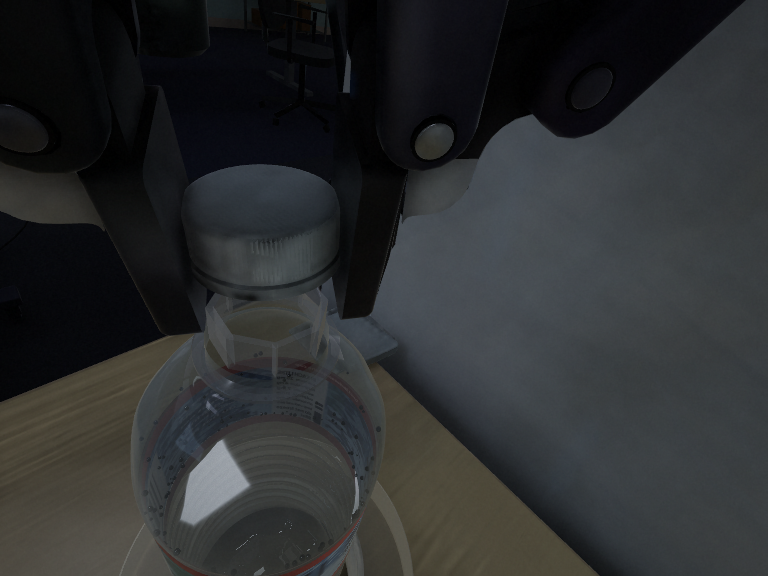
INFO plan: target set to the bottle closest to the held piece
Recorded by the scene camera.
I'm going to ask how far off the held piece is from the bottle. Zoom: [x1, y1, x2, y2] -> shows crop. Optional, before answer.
[150, 150, 440, 440]
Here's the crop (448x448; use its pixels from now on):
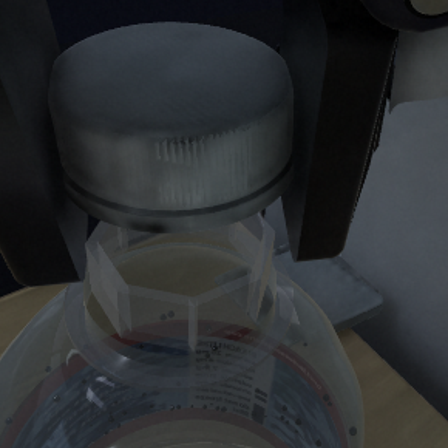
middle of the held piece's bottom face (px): (182, 157)
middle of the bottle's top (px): (185, 237)
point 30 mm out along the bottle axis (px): (187, 13)
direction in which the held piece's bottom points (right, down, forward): [-0.11, 0.76, 0.64]
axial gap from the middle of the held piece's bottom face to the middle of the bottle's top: 8.6 mm
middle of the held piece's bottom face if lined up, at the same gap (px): (185, 184)
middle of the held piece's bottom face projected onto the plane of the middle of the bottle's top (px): (182, 209)
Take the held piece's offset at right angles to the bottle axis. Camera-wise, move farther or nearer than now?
Nearer
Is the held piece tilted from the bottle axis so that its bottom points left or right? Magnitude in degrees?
4 degrees right
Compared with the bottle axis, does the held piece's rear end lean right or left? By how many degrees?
4 degrees left
